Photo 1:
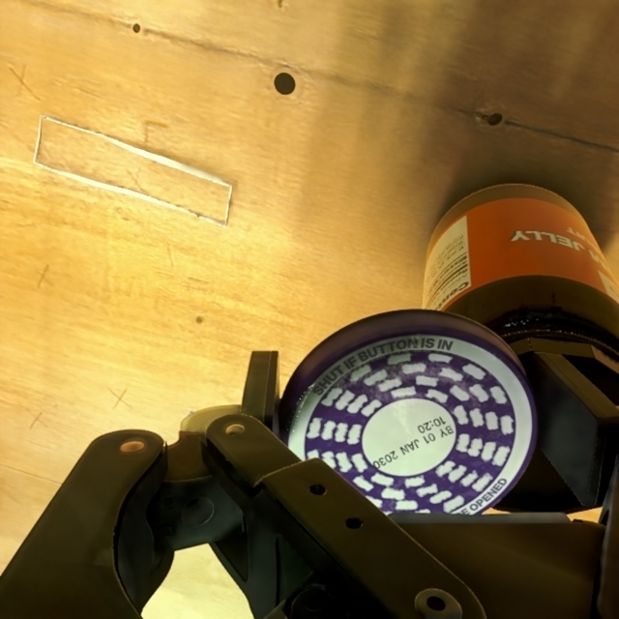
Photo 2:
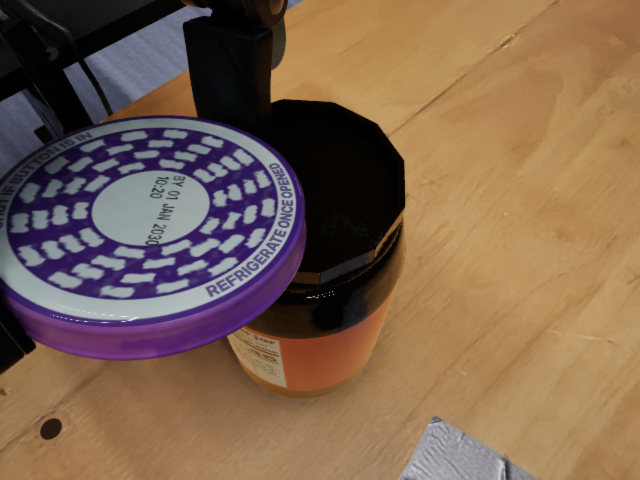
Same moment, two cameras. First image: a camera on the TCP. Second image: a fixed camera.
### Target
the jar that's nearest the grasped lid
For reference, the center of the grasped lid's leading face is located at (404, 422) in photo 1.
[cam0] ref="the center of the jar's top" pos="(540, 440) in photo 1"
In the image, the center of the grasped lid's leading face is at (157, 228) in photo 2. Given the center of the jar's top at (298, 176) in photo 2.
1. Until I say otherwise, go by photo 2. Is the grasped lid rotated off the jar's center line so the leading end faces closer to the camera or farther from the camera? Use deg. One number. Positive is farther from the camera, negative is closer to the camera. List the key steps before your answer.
Leading end at (157, 228)
10 mm back along its center line: (149, 194)
If it were straight, that would be at (143, 203)
The difference has a component of 7.8 px farther from the camera
At about 3.83 px/mm, that's 7.8 / 3.83 = 2.0 mm
Its tail end leans asin(2.0 / 10) = 12° that way, so its leading end points closer to the camera
Answer: -12

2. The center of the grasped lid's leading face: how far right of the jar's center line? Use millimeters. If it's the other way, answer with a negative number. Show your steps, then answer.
Leading end at (157, 228), jar at (298, 176)
Gap along the axis ≈ 14.0 mm
Pushed straight on, it lands at (173, 257)
Its miss has a component of 140.7 px left
Scale that way ≈ 3.82 px/mm
Offset = 140.7 / 3.82 = 36.8 mm
Answer: -36.8

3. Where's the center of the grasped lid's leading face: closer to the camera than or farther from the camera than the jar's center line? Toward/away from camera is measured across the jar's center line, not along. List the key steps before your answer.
Photo 2: leading end at (157, 228), jar at (298, 176)
Photo 1: leading end at (404, 422), jar at (540, 440)
Let g be the gap along the axis, d the offset away from photo 2's camera, and s the offset to the right in photo 2
s ≈ -36.8 mm
In photo 2 it looks -10.4 mm out along the axis: 0.61 g + 0.77 d + 0.18 s = -10.4
In photo 1 it looks -8.4 mm out along the axis: 0.65 g - 0.4 d + 0.65 s = -8.4
Solving: g = 14.0 mm, d = -16.0 mm
Answer: closer

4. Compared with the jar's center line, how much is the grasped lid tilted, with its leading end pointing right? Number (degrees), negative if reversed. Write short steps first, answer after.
Leading end at (157, 228)
10 mm back along its center line: (149, 194)
If it were straight, that would be at (143, 203)
The difference has a component of 6.9 px right
At about 4.98 px/mm, that's 6.9 / 4.98 = 1.4 mm
Its tail end leans asin(1.4 / 10) = 8° that way, so its leading end points left
Answer: -8
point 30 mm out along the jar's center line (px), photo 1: (555, 522)
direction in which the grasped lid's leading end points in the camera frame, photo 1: [-0.04, -0.43, 0.90]
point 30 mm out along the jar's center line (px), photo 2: (294, 93)
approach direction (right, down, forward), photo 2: [-0.01, 0.50, 0.87]
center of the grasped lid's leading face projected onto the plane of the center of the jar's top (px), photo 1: (407, 390)
